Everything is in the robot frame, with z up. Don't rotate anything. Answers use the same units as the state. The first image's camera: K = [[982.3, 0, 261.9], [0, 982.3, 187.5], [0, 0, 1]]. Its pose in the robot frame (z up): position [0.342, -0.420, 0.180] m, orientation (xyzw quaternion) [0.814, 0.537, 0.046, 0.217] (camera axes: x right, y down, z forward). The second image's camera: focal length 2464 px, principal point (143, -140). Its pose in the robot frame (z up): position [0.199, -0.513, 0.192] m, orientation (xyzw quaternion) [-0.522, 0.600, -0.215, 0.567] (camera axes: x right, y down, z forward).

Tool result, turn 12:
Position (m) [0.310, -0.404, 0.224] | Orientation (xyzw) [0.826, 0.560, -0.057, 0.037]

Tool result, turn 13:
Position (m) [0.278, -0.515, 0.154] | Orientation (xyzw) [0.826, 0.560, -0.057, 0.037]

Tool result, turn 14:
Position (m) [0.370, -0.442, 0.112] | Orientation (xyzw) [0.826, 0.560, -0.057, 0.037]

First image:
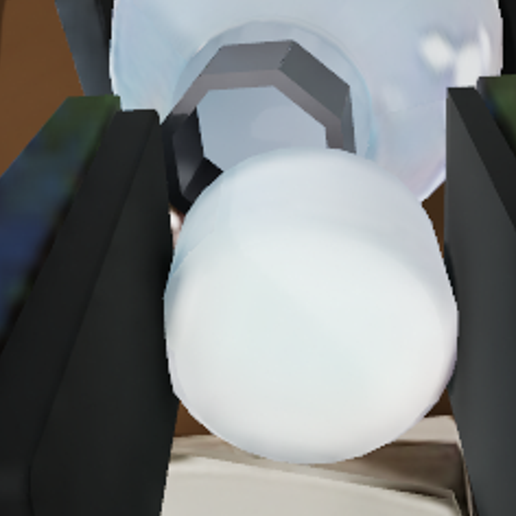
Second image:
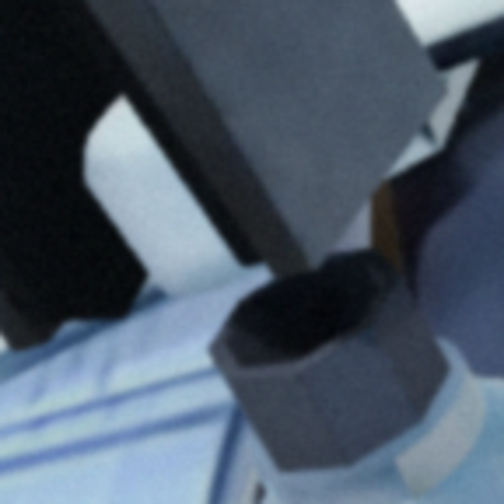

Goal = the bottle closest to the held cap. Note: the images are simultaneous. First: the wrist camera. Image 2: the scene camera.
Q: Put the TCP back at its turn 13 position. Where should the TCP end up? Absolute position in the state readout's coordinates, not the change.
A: [0.278, -0.515, 0.154]
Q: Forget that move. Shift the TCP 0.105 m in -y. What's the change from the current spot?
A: [0.000, -0.105, 0.000]
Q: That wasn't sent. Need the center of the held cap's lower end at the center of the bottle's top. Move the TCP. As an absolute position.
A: [0.361, -0.444, 0.107]
